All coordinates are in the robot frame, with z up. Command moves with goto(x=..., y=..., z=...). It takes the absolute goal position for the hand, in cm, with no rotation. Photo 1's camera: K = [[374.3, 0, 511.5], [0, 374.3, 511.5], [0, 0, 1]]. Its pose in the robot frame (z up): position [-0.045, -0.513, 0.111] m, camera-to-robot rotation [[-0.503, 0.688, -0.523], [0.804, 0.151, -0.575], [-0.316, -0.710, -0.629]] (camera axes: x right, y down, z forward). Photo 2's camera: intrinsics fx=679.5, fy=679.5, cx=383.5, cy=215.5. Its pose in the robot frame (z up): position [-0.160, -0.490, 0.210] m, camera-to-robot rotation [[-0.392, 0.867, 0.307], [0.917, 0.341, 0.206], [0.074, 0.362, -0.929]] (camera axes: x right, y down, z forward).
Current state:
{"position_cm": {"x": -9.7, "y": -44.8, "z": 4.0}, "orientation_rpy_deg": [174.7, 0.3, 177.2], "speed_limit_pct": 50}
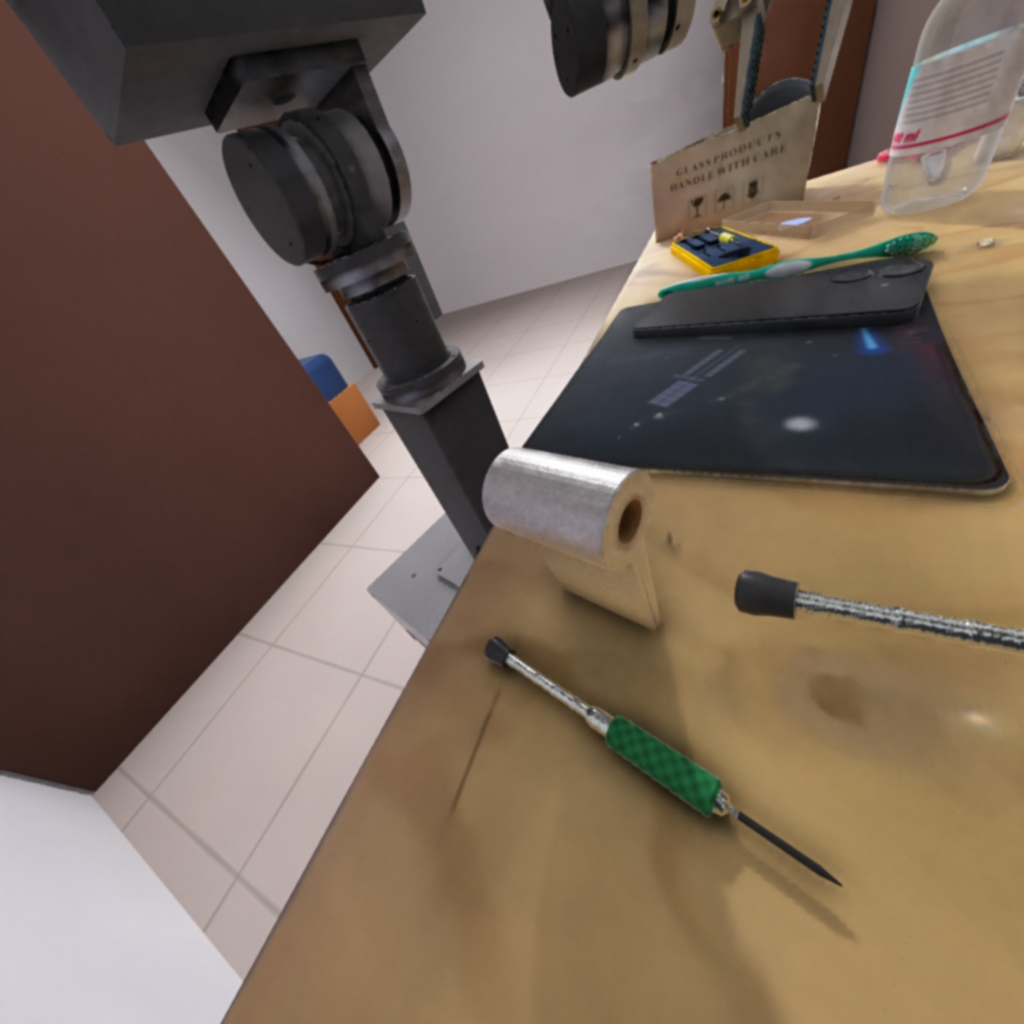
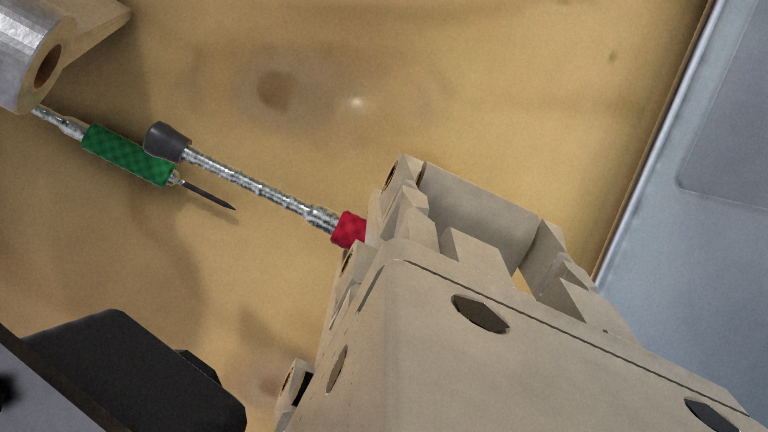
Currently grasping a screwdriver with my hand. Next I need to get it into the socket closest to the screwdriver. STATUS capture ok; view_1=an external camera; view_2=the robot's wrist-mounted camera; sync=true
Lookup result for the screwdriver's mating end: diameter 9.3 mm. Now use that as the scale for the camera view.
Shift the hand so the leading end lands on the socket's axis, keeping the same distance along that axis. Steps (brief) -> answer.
Now at {"x": -9.7, "y": -44.8, "z": 4.0}
Move by {"x": -0.5, "y": 0.1, "z": 0.6}
x: -9.7 - 0.5 = -10.2
y: -44.8 + 0.1 = -44.7
z: 4.0 + 0.6 = 4.6
So: goto(x=-10.2, y=-44.7, z=4.6)
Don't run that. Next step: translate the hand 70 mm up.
goto(x=-9.7, y=-44.8, z=11.0)
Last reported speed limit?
50%
